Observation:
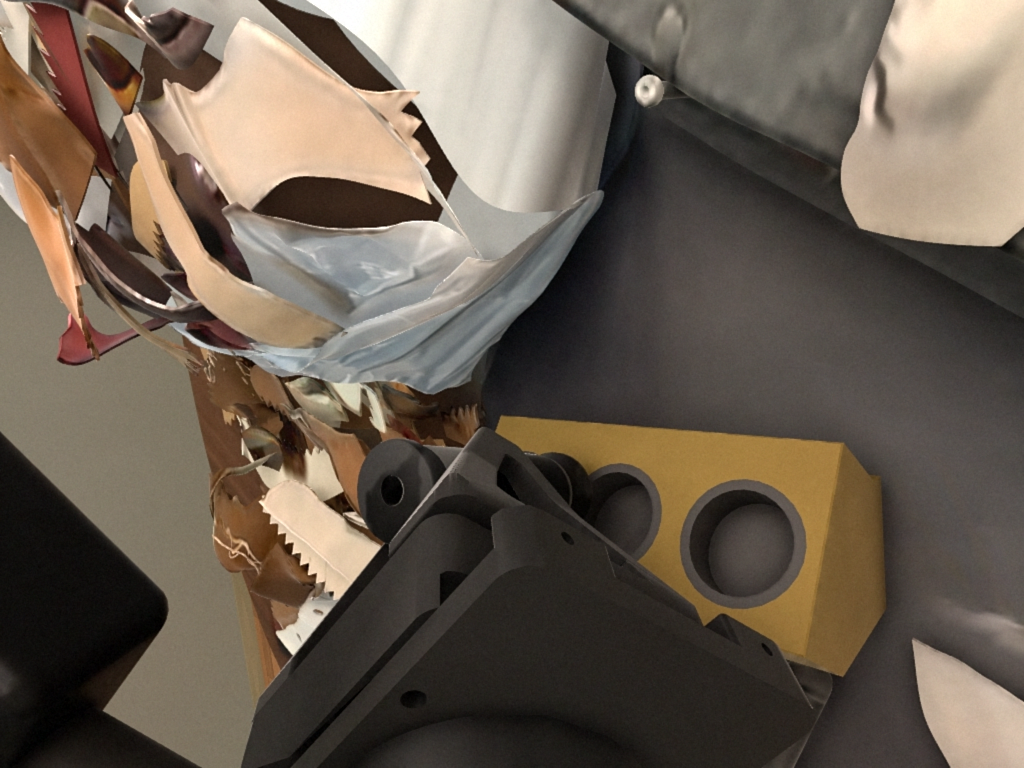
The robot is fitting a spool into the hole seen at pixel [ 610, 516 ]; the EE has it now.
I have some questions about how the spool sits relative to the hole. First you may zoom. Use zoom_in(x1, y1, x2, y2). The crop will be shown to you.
zoom_in(340, 260, 730, 650)
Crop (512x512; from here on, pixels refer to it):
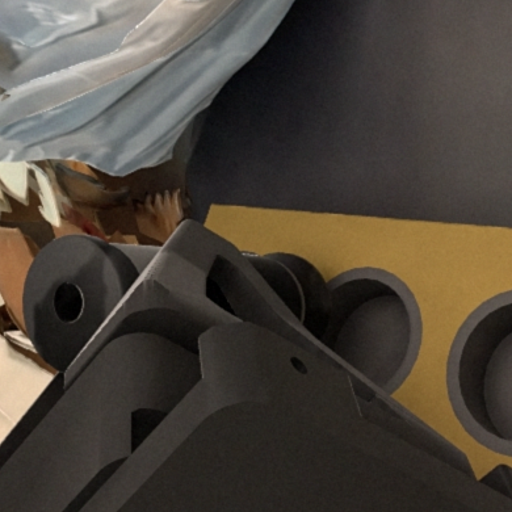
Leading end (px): [287, 307]
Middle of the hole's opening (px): [355, 336]
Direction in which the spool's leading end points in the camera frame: [0.58, 0.14, 0.80]
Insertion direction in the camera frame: [0.62, 0.43, 0.66]
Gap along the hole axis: 6.5 mm
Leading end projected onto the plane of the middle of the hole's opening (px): [301, 314]
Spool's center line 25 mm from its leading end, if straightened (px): [231, 275]
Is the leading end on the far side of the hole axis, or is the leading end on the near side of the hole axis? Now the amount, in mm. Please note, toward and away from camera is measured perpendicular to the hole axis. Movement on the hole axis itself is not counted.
Far side, 19.4 mm
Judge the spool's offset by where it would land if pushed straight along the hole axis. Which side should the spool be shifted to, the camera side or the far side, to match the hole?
The camera side, 19.4 mm.
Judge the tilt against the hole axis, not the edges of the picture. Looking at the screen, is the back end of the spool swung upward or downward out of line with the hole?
downward
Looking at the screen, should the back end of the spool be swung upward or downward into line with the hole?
upward
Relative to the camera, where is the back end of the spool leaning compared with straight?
Toward the camera
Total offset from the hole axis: 19.5 mm
